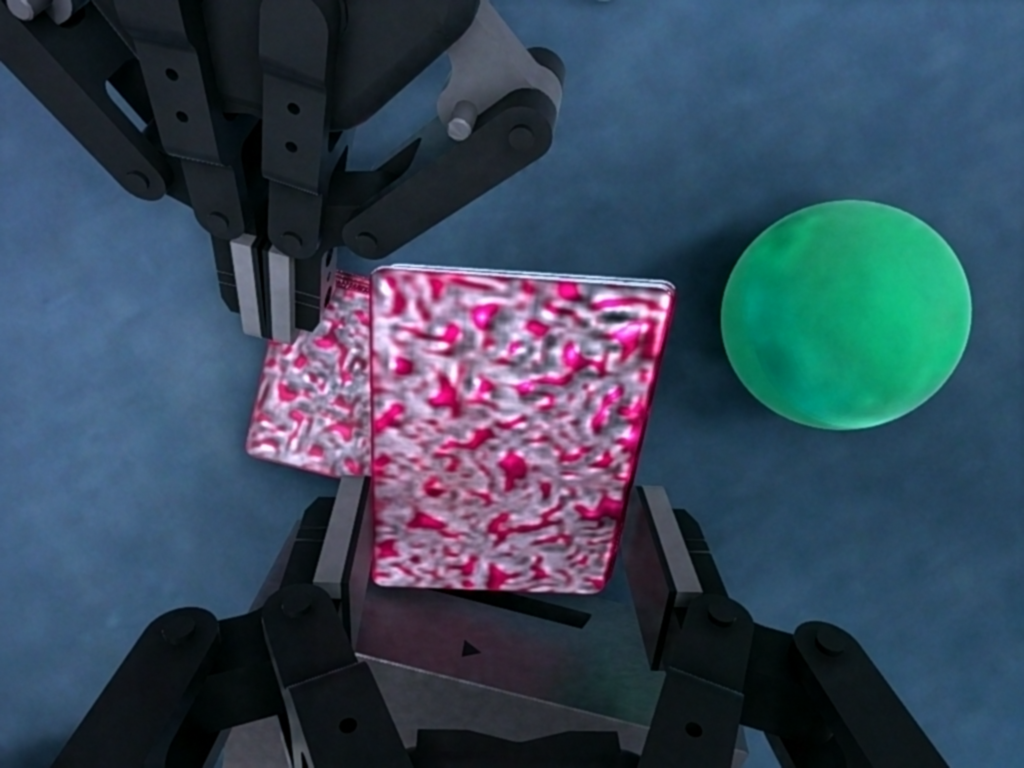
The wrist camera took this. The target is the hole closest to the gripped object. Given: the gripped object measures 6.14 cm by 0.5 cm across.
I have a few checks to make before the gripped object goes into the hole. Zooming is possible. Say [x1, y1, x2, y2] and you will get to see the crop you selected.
[160, 138, 790, 768]
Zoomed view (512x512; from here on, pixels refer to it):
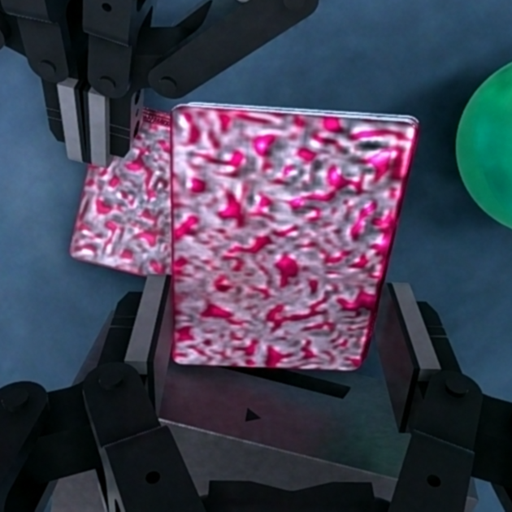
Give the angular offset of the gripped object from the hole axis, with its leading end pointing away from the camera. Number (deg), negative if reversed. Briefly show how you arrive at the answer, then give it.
If it were straight, the gripped object would be seen about 47° from end-on
It's seen about 41° from end-on
Its back end leans 47 - 41 = 6° closer to the camera, so its leading end points farther from the camera
So: 6
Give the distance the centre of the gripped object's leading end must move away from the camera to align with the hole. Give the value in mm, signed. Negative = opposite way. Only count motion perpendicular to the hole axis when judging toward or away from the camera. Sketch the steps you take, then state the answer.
Leading end at [271, 364], hole at [258, 370]
Gap along the axis ≈ 5.6 mm
Pushed straight in, it lands at [267, 377]
Its miss has a component of 3.8 px closer to the camera
Scale that way ≈ 2.23 px/mm
Offset = 3.8 / 2.23 = 1.7 mm
So: 1.7
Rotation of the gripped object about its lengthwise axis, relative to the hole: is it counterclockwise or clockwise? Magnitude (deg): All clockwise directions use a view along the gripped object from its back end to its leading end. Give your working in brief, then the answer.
Across its leading end, its midline runs from [179, 361] to [361, 367]
Matched to the hole, that would run from [181, 352] to [362, 377]
So it's rolled about 7° counterclockwise
So: 7 degrees counterclockwise
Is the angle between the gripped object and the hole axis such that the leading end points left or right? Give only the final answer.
Right
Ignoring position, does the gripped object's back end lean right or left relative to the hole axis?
Left
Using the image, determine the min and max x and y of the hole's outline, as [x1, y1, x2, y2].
[162, 342, 350, 396]
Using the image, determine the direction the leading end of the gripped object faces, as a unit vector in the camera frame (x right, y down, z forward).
[-0.09, 0.83, 0.55]
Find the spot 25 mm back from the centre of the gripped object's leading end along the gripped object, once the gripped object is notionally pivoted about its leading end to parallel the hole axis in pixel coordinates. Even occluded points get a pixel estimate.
[292, 305]
